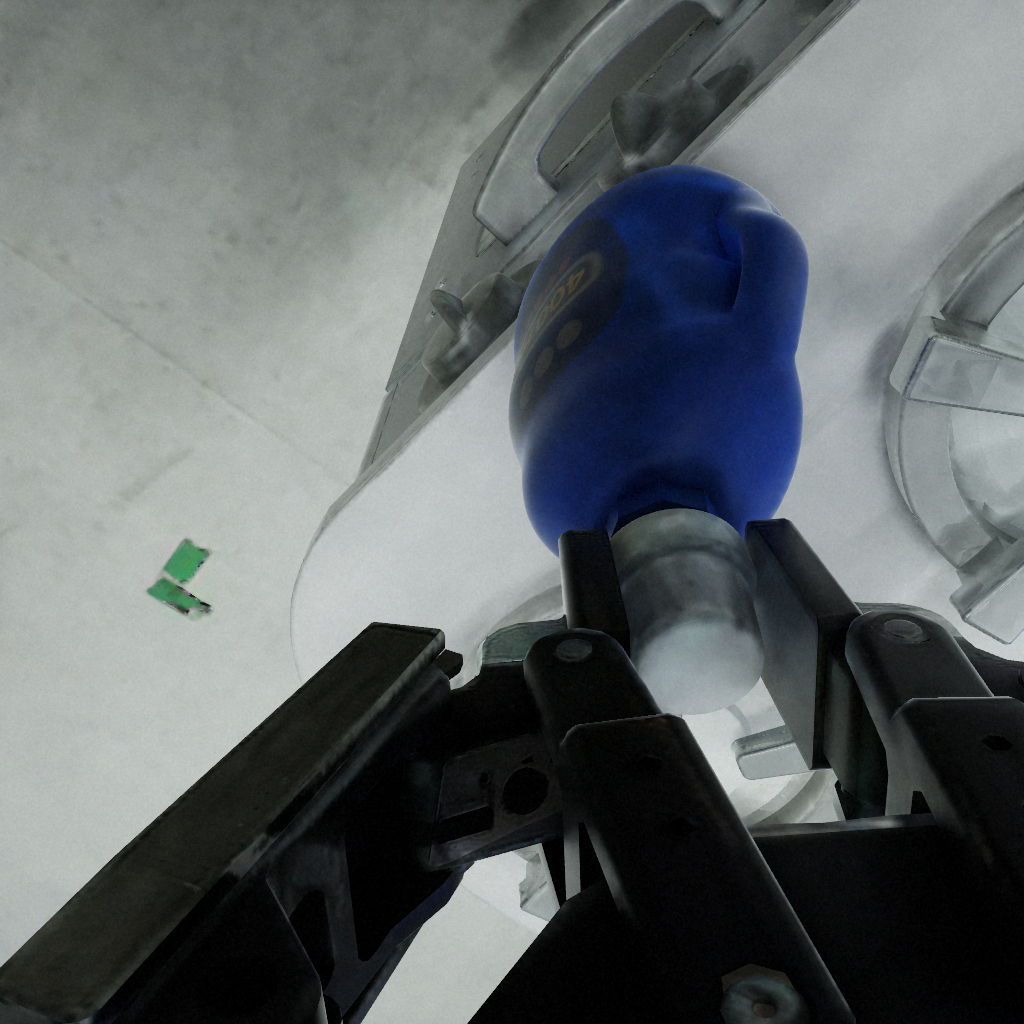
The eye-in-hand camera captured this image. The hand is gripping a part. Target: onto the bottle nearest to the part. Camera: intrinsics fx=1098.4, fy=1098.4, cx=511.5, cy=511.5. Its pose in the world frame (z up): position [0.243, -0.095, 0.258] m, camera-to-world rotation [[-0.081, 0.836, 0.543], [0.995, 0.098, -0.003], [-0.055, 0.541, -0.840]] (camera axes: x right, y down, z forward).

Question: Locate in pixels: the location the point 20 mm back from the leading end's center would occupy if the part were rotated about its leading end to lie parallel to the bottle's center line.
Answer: [680, 652]
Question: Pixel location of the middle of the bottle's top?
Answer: [665, 552]
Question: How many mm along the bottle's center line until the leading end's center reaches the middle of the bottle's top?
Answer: 3.3 mm
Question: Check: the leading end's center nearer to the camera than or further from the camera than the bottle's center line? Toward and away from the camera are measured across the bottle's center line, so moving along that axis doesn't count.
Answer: further
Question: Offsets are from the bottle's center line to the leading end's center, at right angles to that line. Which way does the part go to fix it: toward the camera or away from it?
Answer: Toward the camera, 1.5 mm.
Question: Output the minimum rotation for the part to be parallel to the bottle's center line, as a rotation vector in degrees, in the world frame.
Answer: [6, 1, 0]
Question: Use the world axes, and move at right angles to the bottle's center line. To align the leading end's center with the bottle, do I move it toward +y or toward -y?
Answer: -y
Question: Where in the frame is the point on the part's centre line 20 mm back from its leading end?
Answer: [695, 651]
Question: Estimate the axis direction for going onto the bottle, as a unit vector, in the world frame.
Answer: [0.00, 0.00, -1.00]
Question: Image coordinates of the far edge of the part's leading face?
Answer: [678, 631]
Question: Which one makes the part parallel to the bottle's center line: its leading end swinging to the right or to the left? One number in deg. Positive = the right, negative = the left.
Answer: 6
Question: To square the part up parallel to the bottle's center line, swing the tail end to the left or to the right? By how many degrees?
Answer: left, 6°
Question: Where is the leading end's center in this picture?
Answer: [671, 571]
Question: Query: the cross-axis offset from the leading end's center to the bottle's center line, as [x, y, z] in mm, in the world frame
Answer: [-1.3, -1.0, 0.0]
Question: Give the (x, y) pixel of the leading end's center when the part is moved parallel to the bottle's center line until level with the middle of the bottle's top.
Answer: [670, 559]
